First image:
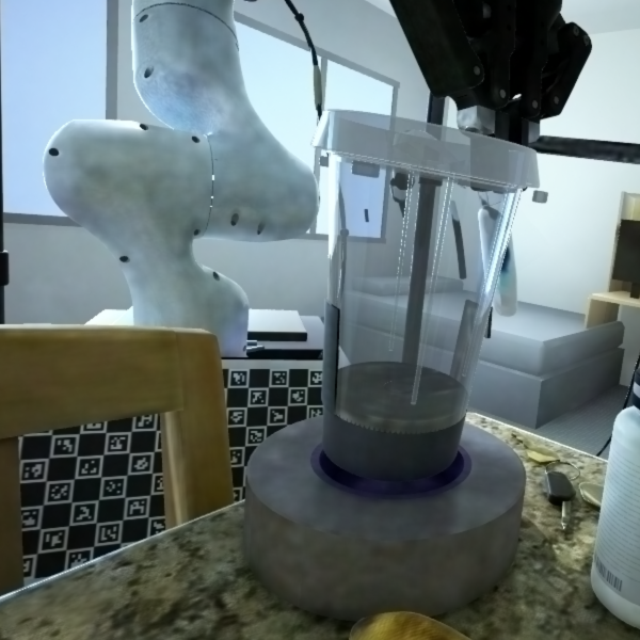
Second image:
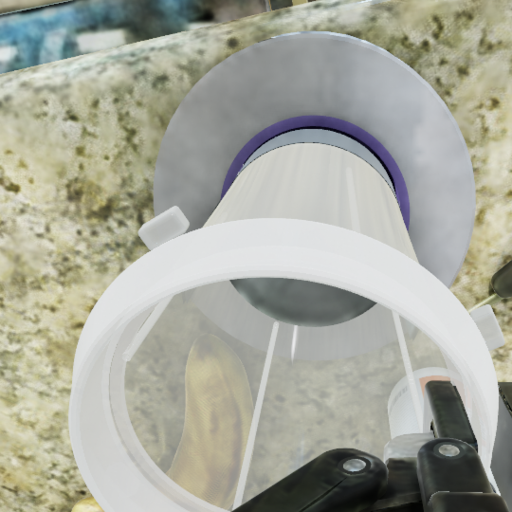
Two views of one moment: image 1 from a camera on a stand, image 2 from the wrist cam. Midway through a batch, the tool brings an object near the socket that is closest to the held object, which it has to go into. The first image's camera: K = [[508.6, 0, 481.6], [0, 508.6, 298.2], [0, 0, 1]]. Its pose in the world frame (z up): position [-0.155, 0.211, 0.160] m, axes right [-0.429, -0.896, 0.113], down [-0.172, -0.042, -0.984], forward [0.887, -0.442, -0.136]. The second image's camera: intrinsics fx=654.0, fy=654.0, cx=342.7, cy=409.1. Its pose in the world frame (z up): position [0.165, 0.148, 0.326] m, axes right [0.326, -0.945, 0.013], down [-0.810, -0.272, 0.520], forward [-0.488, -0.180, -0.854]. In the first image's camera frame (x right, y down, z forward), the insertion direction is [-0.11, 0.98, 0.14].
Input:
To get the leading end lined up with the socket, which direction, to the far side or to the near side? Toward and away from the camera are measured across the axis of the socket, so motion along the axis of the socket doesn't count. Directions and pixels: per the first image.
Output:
near side
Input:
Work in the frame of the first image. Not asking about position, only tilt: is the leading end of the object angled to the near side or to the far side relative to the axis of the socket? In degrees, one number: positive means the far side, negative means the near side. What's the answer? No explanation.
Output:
5
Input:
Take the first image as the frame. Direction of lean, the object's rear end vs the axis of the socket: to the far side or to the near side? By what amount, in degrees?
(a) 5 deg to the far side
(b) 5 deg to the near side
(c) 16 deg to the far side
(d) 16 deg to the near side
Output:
b
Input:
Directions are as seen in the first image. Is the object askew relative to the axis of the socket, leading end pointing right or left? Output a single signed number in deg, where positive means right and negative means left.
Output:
-2
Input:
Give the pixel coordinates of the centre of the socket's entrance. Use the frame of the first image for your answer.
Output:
(393, 457)
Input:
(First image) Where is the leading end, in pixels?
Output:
(391, 443)
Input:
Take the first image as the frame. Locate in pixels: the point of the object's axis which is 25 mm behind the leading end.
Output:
(397, 400)
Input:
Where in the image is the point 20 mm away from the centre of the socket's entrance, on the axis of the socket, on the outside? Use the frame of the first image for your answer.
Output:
(396, 421)
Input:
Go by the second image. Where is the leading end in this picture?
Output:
(314, 214)
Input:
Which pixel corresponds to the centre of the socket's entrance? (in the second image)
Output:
(315, 218)
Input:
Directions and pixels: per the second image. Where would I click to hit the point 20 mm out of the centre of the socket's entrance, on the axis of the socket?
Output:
(314, 231)
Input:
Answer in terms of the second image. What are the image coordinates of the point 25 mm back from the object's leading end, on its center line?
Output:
(311, 237)
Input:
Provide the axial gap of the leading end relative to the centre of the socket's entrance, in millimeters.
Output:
6.2
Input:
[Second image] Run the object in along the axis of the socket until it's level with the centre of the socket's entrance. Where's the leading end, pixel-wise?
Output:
(314, 211)
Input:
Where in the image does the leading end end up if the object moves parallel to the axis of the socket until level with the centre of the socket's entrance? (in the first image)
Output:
(390, 454)
